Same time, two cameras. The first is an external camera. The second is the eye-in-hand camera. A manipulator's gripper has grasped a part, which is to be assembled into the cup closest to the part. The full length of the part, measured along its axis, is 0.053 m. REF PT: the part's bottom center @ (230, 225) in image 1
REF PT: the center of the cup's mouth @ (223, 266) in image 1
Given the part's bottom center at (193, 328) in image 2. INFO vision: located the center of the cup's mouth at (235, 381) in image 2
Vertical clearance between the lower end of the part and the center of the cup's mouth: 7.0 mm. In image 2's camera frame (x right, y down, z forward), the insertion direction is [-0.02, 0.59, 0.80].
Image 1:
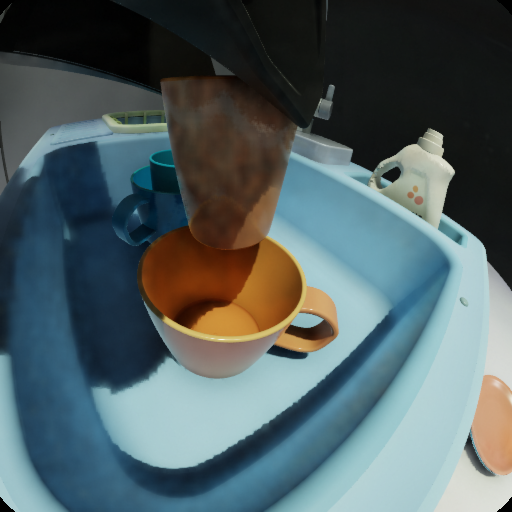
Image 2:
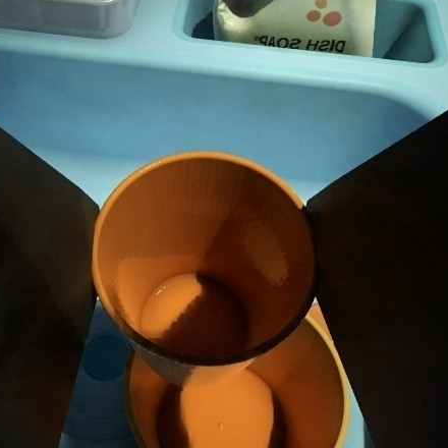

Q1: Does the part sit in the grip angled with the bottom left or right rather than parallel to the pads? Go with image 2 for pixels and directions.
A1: Left
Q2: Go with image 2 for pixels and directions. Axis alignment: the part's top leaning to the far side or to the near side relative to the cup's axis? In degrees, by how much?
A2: 8.3° to the near side
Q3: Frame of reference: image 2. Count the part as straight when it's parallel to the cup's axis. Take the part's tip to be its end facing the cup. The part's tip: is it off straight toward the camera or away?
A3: Away, by 8.3°.
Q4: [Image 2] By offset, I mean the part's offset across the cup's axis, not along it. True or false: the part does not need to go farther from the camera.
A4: True
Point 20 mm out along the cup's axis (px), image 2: (246, 352)
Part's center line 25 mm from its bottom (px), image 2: (198, 297)
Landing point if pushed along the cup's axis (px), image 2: (192, 338)
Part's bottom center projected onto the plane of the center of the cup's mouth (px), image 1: (227, 240)
